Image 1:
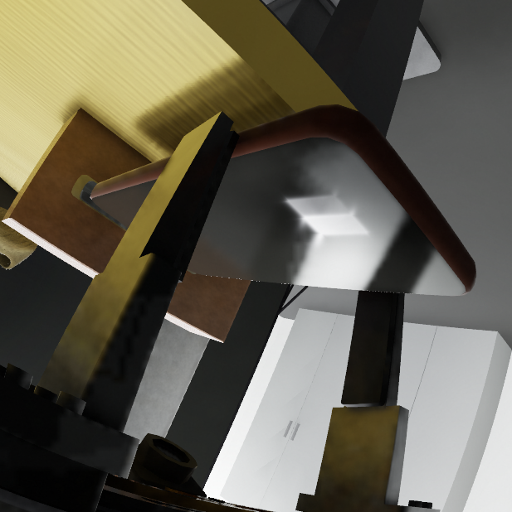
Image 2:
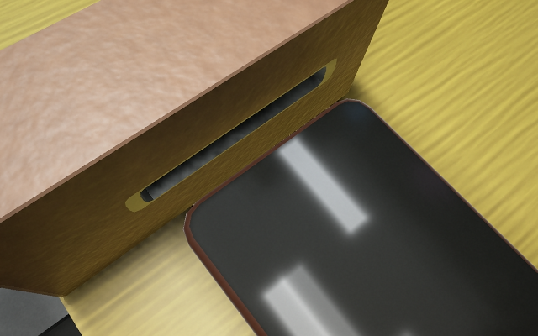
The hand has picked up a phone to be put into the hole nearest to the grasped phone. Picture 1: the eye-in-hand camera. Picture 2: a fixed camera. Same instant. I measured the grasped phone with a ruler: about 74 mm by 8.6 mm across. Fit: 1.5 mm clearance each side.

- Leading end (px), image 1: (146, 232)
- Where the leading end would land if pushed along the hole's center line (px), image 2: (244, 123)
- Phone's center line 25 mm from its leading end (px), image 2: (321, 211)
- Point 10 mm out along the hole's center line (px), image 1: (149, 226)
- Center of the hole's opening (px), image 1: (141, 227)
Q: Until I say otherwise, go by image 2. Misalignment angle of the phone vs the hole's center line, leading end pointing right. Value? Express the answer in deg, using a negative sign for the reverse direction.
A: 0
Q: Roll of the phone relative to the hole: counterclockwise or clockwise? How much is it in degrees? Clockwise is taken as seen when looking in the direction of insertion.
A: 2 deg clockwise
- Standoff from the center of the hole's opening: 1.29 cm
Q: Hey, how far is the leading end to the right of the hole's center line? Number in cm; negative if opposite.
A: 0.24
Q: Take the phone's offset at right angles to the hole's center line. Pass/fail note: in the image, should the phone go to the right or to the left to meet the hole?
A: To the left
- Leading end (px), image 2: (269, 151)
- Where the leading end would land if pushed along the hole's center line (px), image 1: (136, 232)
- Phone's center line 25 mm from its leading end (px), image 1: (168, 231)
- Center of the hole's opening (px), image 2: (241, 131)
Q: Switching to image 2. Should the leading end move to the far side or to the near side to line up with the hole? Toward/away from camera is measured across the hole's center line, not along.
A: Far side
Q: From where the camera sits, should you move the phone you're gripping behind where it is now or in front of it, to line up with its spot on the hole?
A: Behind
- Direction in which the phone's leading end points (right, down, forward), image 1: [-0.64, 0.07, 0.77]
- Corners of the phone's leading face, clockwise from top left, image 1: (99, 188), (196, 258), (189, 271), (90, 201)
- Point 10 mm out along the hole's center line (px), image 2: (260, 152)
